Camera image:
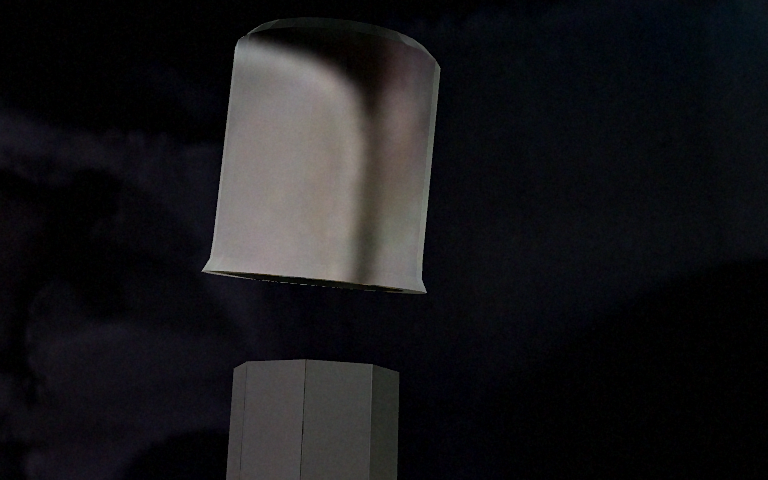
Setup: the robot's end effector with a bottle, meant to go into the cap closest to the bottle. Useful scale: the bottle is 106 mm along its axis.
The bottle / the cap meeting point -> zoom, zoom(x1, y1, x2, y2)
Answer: zoom(50, 120, 410, 480)
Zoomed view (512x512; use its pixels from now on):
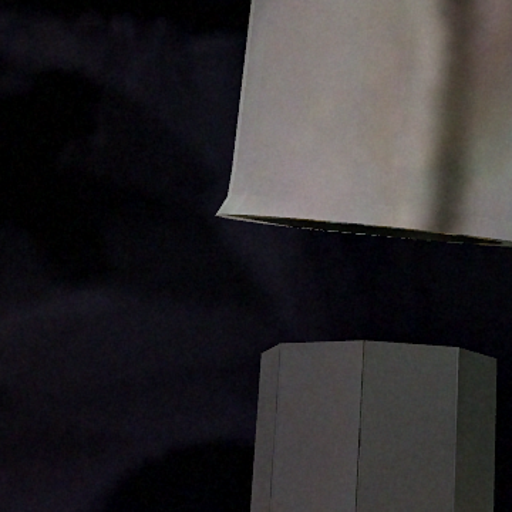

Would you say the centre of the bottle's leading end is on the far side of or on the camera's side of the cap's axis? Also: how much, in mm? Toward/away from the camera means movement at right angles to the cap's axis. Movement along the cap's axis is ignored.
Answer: Unclear from this view: probably between 8.0 mm to the camera's side and 6.0 mm to the far side. A closer look or another angle would help.

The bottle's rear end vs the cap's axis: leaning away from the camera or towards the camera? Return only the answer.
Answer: towards

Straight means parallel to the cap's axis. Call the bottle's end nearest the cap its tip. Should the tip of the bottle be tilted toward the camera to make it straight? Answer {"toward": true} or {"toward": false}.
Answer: {"toward": true}

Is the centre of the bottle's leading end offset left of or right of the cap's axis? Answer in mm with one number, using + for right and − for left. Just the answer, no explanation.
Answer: 1.0

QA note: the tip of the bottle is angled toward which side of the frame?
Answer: Left

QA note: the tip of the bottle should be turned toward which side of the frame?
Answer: Right
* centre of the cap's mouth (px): (378, 231)
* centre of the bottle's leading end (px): (378, 354)
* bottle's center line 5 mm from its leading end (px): (376, 423)
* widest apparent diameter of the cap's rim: 253 px
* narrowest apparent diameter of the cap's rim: 9 px
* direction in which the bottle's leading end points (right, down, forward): [0.02, -0.96, 0.27]
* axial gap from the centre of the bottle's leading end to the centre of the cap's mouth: 9.0 mm
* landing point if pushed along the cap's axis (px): (391, 233)
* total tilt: 11 deg
